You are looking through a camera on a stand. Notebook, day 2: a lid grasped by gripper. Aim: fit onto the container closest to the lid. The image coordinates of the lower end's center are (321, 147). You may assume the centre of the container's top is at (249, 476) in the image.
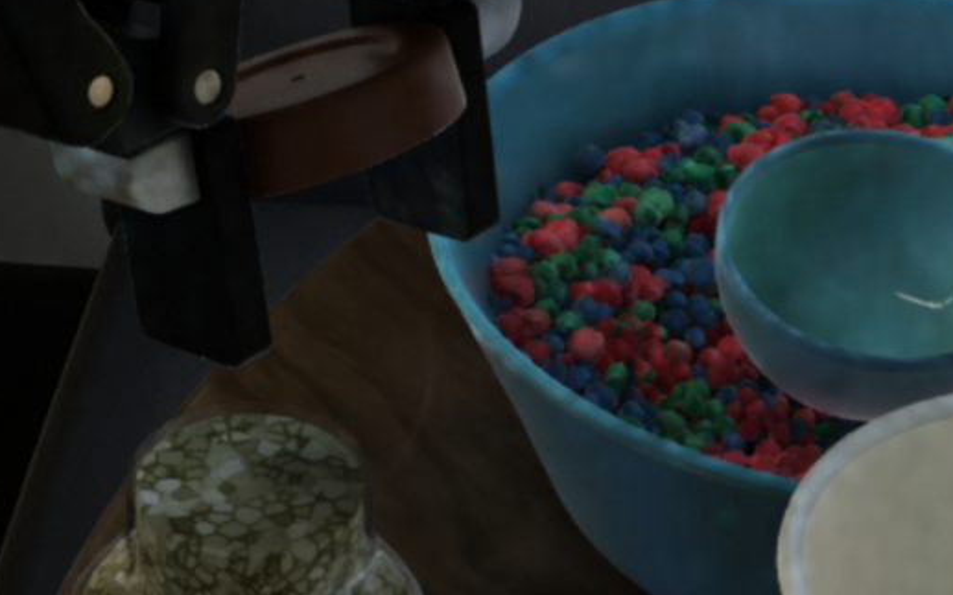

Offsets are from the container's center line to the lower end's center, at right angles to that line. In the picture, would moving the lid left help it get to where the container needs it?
Yes
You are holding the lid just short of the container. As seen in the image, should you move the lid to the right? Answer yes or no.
No
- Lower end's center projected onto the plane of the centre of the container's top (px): (317, 396)
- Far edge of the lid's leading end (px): (335, 109)
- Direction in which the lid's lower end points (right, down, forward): [0.28, 0.91, 0.29]
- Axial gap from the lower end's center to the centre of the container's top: 45.4 mm
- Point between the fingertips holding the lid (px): (324, 294)
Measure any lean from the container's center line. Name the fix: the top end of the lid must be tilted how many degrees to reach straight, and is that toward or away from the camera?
20 degrees toward the camera
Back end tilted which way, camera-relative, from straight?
Away from the camera.
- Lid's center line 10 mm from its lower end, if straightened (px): (322, 88)
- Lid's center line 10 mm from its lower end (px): (300, 82)
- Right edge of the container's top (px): (375, 477)
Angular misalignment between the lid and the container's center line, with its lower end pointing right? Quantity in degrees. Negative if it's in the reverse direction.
18
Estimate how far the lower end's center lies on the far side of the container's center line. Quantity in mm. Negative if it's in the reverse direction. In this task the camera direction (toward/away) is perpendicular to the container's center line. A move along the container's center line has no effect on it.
19.7
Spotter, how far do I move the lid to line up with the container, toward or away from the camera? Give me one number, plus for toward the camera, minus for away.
+19.7 mm
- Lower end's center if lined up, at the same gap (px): (249, 222)
